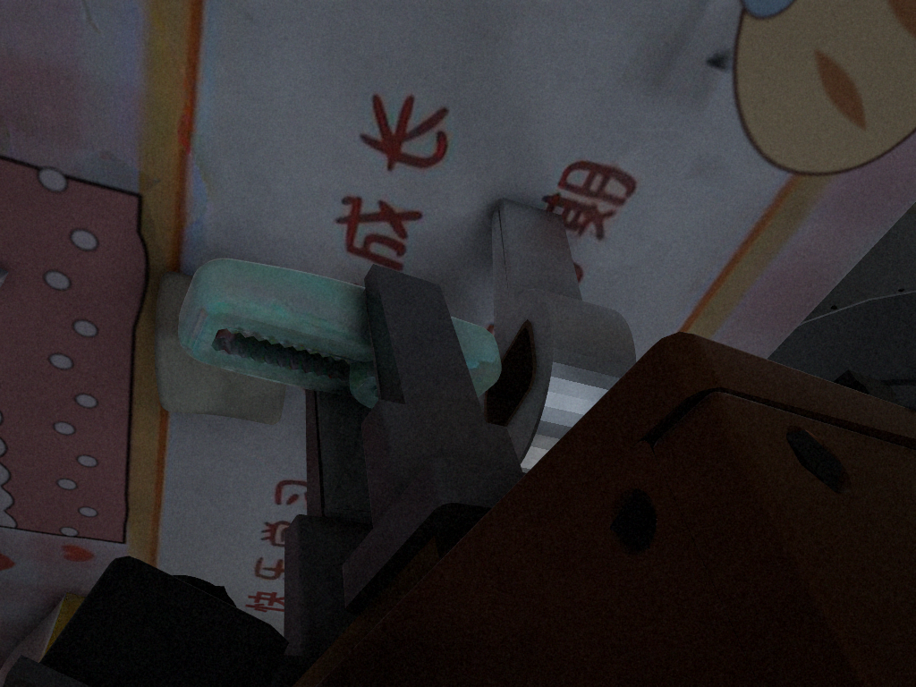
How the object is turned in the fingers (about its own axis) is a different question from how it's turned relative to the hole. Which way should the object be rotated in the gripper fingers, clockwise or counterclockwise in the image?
Counterclockwise
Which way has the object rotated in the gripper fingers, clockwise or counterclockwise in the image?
Clockwise
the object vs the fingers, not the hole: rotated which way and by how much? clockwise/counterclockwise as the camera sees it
clockwise, 11.3°
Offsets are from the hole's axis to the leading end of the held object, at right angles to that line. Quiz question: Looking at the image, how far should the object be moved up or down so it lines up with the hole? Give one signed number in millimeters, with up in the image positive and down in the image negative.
-1.1 mm
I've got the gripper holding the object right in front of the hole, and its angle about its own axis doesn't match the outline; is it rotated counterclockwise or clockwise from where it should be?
It's rotated 7.1° clockwise from where it should be.
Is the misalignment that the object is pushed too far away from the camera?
No
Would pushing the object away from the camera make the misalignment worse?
No
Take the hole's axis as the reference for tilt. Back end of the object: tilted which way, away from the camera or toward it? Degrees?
Toward the camera, 13.1°
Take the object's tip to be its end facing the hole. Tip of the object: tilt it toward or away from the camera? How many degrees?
Toward, 13.1°
